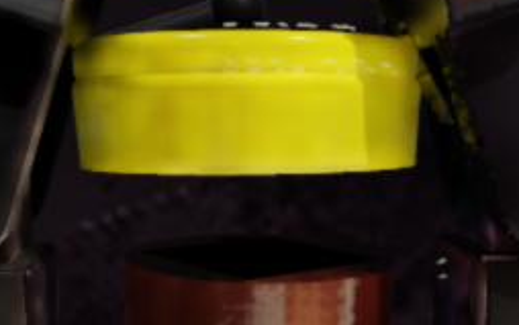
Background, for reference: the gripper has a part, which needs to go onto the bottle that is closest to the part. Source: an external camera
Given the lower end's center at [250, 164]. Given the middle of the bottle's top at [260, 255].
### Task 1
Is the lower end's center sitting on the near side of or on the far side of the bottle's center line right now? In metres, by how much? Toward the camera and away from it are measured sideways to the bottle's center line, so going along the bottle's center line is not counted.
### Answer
0.0012 m to the far side
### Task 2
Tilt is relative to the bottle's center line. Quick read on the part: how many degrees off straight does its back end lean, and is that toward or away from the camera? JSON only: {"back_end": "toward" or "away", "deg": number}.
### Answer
{"back_end": "away", "deg": 2.4}
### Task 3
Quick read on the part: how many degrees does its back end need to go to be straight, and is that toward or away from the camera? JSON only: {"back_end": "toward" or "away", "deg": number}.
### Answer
{"back_end": "toward", "deg": 2.4}
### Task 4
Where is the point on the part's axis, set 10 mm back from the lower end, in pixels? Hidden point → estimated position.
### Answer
[248, 79]
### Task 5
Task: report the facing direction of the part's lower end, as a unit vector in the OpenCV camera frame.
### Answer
[0.01, 0.98, 0.18]
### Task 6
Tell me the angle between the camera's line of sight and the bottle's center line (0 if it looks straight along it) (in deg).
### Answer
79.6
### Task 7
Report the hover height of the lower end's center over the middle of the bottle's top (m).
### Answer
0.0108
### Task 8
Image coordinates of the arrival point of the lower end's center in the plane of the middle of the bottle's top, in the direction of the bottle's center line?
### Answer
[249, 253]
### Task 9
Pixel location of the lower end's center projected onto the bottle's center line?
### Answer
[261, 165]
